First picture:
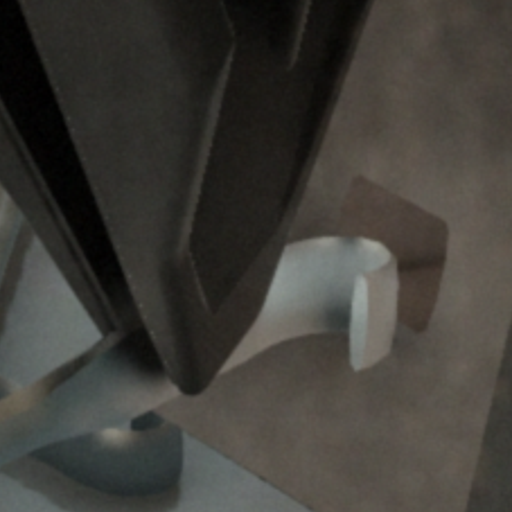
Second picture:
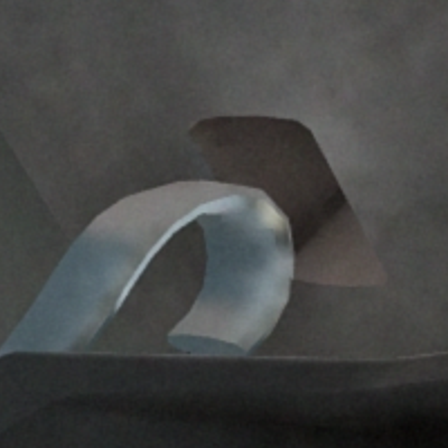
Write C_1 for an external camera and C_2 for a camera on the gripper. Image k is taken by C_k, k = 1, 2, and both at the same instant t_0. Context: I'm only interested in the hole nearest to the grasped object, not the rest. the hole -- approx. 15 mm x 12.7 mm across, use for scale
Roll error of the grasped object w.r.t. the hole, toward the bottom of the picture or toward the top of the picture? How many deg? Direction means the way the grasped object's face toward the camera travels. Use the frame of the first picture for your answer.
7.0° up
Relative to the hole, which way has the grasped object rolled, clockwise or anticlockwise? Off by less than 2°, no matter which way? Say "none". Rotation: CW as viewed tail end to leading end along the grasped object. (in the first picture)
Anticlockwise
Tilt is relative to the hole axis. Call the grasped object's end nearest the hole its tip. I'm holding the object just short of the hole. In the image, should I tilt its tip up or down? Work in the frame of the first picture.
Down
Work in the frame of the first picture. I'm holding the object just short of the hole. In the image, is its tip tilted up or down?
Up
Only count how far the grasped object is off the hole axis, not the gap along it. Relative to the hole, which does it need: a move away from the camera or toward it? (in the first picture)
toward
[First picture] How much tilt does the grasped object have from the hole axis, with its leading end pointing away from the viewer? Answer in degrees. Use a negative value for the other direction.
7.3
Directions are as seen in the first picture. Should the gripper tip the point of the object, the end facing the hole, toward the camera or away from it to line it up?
Toward the camera
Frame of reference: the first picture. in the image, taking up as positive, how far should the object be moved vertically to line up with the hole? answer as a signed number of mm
+2.9 mm
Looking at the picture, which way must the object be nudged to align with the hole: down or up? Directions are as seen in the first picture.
Up
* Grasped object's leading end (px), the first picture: x=373, y=285
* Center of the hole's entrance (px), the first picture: x=389, y=253
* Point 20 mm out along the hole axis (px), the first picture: x=252, y=280
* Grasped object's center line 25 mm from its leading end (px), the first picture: x=233, y=353
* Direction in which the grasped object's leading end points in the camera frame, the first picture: [0.57, -0.29, 0.77]
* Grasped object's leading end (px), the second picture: x=241, y=200
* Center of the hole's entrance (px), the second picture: x=285, y=202
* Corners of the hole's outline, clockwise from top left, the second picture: x=180, y=116, x=302, y=114, x=395, y=291, x=271, y=278
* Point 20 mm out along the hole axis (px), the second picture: x=101, y=390
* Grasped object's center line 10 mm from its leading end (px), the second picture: x=161, y=307
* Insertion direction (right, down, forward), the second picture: [0.66, -0.65, 0.39]
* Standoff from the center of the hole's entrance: 0.6 mm
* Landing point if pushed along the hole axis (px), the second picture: x=246, y=195
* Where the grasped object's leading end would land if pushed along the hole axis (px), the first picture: x=377, y=284
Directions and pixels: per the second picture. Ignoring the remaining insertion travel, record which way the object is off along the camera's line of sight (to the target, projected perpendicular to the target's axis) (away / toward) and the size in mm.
Away, 3.0 mm
